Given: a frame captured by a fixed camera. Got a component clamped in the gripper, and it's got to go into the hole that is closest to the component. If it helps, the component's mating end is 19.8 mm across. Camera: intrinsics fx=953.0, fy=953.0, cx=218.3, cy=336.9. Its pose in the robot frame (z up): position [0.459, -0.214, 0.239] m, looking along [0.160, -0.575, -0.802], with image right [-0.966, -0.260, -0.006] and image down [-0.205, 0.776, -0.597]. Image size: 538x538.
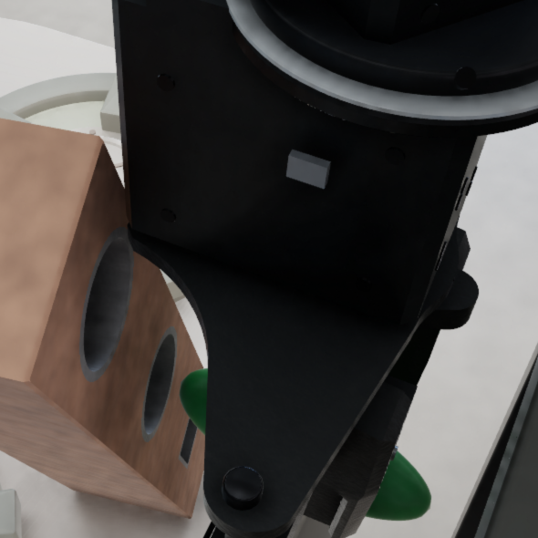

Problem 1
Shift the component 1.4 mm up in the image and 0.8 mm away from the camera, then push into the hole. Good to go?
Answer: No. That move goes the wrong way. Swing the component's back end 14 degrees up in the image and 4 degrees toward the camera, pivoting on its leading end. Shift the component 1.4 mm down in the image and 0.8 mm away from the camera. Then push it straight in.

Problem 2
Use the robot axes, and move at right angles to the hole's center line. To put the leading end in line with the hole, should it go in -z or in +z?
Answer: -z

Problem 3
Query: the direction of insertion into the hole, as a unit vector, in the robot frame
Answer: [1.00, 0.00, 0.00]

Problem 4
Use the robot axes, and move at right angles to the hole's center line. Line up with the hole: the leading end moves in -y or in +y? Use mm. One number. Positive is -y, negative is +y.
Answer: -0.8

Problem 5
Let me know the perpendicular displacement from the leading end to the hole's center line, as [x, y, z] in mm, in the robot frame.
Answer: [0.0, 0.8, -1.4]

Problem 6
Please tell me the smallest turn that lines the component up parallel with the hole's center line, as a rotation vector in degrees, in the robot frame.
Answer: [0, 11, 10]

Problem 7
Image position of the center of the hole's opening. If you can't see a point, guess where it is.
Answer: [160, 384]

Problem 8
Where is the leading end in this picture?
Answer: [181, 381]

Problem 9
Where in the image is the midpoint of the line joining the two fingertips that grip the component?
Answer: [317, 457]

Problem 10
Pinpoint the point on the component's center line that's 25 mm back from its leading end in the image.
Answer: [286, 435]

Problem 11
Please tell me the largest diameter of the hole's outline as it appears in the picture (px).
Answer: 102 px

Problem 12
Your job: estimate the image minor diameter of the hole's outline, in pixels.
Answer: 21 px

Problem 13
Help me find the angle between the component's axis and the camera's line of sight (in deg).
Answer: 83 degrees

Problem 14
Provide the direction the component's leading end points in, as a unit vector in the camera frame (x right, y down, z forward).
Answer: [-0.89, -0.45, 0.10]

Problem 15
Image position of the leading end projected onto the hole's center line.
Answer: [180, 388]

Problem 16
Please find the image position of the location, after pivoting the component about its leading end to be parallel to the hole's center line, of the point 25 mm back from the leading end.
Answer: [296, 407]

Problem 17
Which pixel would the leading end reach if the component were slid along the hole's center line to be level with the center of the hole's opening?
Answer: [160, 377]
